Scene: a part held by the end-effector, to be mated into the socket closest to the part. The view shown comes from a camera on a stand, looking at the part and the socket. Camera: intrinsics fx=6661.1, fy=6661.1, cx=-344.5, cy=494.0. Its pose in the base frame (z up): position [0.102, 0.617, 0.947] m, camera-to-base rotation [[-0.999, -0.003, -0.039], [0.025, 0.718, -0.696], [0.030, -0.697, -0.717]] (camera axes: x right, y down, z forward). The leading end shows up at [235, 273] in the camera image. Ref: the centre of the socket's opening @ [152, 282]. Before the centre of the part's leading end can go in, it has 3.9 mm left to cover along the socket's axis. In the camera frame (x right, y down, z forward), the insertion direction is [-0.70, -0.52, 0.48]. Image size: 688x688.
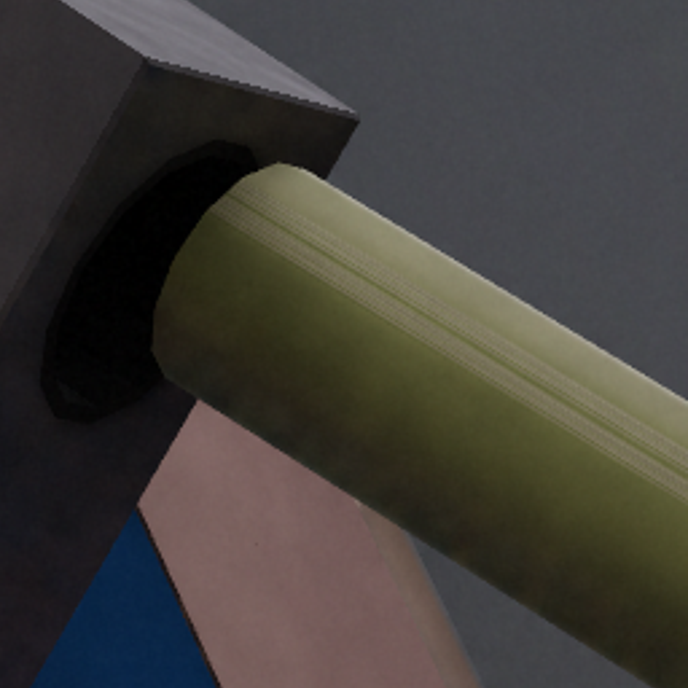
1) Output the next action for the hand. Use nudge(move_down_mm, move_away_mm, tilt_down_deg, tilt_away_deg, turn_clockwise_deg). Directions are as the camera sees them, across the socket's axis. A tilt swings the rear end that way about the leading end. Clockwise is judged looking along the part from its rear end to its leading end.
nudge(4.6, -4.4, 2, 3, 0)

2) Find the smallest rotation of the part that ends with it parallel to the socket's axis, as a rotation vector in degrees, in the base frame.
[-3, -2, 0]

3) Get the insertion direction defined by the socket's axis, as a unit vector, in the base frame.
[0.69, -0.73, 0.00]

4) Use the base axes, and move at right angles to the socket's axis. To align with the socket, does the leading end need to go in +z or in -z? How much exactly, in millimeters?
0 mm

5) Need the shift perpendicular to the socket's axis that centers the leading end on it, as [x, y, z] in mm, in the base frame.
[4.6, 4.4, 0.4]
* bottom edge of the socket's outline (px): [69, 403]
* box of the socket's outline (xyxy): [54, 157, 249, 405]
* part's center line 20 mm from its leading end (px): [412, 383]
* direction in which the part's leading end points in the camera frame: [-0.70, -0.48, 0.52]
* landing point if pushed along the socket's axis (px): [201, 250]
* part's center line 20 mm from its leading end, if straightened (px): [411, 393]
